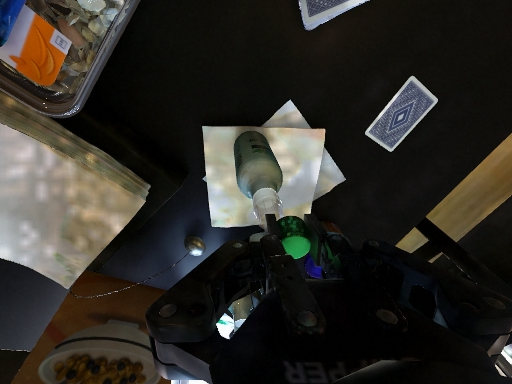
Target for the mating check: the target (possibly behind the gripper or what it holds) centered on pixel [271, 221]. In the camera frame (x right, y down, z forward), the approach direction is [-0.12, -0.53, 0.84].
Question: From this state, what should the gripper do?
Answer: Swing the held workpiece's back end 3 deg right, pivoting on its leading end. Move the held workpiece 10.6 mm left and 4.2 mm to the near side. Then guide it straight on.

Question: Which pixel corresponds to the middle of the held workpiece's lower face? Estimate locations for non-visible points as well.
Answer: (288, 228)

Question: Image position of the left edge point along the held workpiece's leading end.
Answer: (272, 232)

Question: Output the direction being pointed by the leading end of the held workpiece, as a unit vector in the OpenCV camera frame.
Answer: [-0.06, -0.53, 0.85]

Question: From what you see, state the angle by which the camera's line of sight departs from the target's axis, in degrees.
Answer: 41 deg

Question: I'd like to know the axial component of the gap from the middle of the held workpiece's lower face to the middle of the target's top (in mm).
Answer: 8.7 mm

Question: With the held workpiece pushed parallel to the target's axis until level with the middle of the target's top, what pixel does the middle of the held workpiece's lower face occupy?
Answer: (286, 221)

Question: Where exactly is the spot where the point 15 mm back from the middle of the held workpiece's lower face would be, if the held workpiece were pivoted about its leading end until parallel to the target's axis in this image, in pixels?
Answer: (294, 242)
